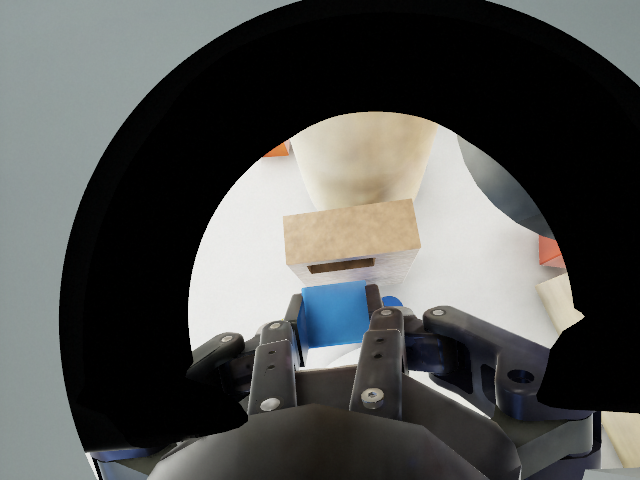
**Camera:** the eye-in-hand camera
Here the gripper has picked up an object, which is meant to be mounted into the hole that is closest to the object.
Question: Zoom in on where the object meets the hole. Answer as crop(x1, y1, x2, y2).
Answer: crop(240, 210, 390, 360)
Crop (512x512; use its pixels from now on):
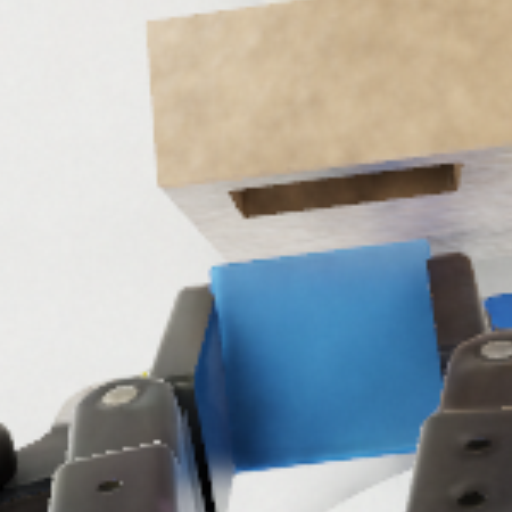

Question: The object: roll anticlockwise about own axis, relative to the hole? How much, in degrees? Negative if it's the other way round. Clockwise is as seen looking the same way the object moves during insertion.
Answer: -5

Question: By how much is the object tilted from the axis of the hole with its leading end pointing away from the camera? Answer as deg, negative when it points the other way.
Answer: -1

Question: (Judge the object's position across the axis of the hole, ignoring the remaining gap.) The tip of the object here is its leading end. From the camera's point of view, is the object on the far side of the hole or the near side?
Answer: The near side

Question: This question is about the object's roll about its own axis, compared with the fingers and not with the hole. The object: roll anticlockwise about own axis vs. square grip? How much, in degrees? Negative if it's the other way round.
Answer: -6

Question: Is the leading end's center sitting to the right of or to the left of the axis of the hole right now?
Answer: left

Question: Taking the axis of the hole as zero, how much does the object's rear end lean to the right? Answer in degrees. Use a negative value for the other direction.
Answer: 1

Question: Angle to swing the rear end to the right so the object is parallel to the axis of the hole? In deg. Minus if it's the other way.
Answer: -1
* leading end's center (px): (317, 258)
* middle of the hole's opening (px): (347, 191)
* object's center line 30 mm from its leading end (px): (342, 461)
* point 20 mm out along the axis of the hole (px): (362, 315)
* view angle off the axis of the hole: 77 degrees
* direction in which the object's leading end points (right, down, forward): [-0.11, -0.95, 0.29]
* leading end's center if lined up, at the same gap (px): (355, 263)
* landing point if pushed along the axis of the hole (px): (309, 183)
